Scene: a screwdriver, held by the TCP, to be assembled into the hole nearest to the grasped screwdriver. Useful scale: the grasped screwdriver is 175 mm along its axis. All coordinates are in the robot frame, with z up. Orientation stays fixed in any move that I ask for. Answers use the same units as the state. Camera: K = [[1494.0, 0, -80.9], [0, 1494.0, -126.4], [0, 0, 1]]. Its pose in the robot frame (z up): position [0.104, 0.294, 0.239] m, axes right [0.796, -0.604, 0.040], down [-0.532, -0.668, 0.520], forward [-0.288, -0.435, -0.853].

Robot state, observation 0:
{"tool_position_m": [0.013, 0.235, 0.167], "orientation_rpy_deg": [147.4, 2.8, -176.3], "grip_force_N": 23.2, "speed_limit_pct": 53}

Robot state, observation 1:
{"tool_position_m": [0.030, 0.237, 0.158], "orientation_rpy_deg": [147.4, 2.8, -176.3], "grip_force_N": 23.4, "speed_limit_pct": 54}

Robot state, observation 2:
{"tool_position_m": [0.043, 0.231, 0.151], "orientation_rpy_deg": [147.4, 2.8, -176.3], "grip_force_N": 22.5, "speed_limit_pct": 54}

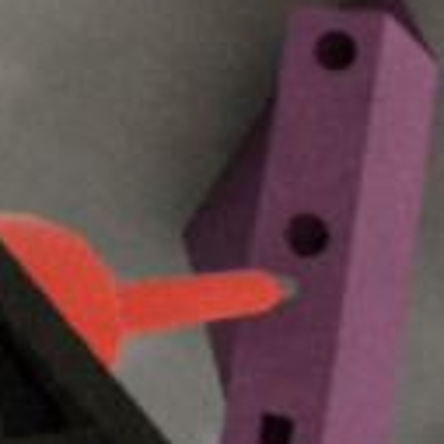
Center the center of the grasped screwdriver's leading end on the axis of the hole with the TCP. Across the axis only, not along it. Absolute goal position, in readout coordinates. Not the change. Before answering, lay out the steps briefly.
Now at [0.043, 0.231, 0.151]
Move by [0.003, 0.005, -0.009]
x: 0.043 + 0.003 = 0.046
y: 0.231 + 0.005 = 0.236
z: 0.151 - 0.009 = 0.142
Answer: [0.046, 0.236, 0.142]
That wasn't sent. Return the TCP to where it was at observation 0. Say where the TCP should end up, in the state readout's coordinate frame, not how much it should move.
[0.013, 0.235, 0.167]
